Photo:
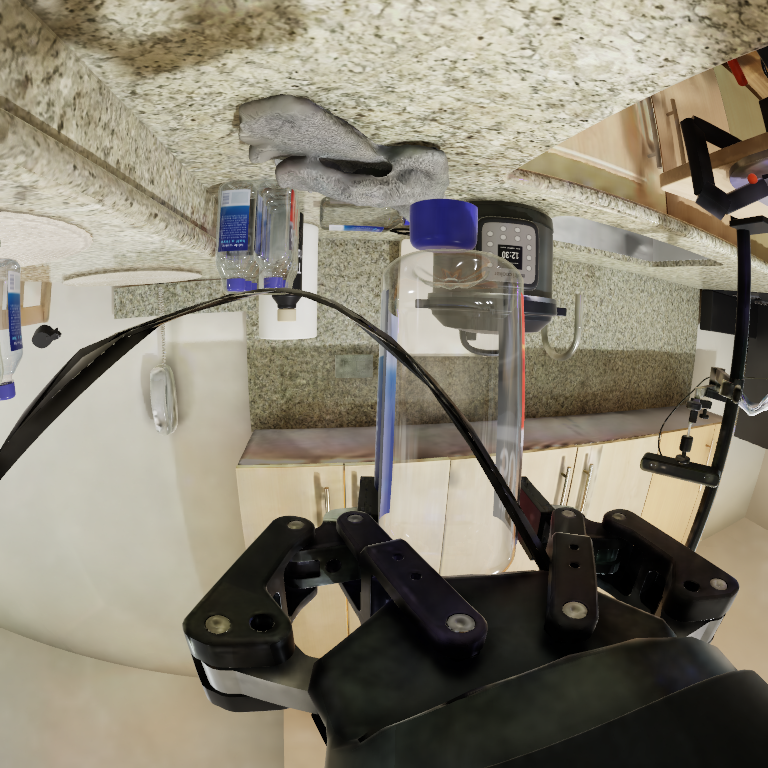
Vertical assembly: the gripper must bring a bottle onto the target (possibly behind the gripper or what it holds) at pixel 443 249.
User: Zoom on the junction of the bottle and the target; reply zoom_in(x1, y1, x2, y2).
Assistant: zoom_in(310, 220, 560, 470)
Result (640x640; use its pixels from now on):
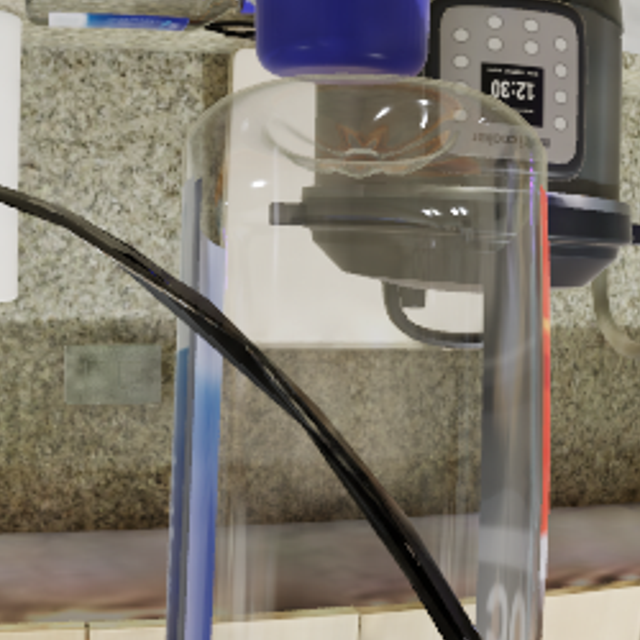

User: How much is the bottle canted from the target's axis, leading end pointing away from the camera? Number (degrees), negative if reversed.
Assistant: +16

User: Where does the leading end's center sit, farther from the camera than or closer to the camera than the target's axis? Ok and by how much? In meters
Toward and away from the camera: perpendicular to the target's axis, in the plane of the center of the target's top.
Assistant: Hard to tell from this view: somewhere between 0.002 m closer and 0.011 m farther. A closer look or another angle would help.

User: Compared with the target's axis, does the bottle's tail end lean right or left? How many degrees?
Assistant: Right, 1°

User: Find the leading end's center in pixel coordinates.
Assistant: (360, 125)

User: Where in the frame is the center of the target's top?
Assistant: (341, 76)

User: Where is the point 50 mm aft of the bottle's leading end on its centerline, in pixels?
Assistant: (358, 400)

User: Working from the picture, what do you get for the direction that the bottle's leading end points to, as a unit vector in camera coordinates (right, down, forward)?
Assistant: [0.04, -1.00, 0.07]

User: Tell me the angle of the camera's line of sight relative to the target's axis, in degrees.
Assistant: 81°

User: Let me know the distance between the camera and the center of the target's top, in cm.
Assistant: 17.7 cm

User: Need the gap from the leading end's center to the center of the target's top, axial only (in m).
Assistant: 0.008 m

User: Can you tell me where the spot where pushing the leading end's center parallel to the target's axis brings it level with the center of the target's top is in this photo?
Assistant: (361, 80)

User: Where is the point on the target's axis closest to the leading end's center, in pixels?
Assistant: (340, 122)
